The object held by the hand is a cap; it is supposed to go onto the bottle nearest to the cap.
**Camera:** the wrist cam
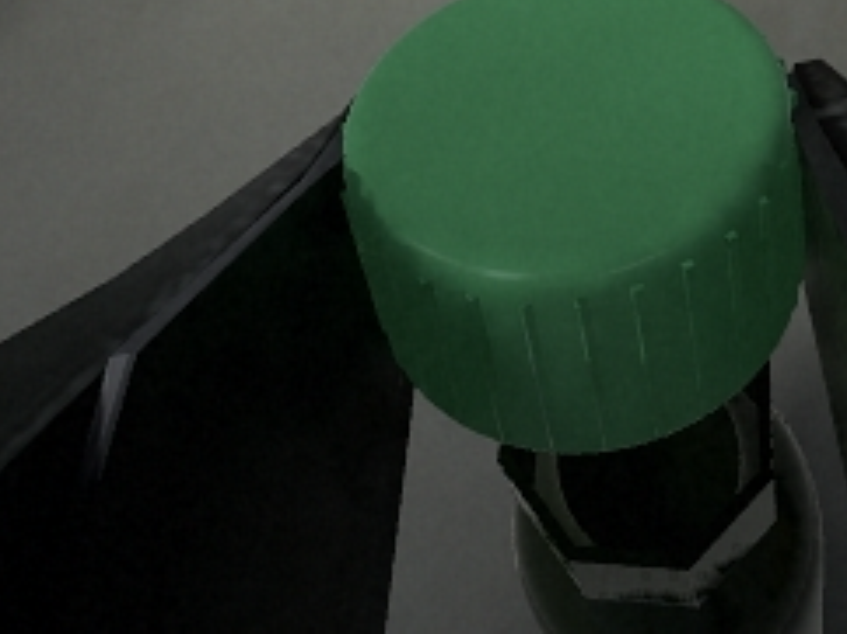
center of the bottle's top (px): (635, 406)
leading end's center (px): (589, 250)
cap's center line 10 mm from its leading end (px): (573, 164)
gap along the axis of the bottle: 36.9 mm
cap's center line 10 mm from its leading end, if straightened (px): (573, 193)
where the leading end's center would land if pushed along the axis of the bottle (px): (631, 406)
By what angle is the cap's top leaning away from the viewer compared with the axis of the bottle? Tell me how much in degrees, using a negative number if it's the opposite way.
15.1
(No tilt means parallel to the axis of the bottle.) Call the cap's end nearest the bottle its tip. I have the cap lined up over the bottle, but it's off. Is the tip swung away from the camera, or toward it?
Toward the camera.
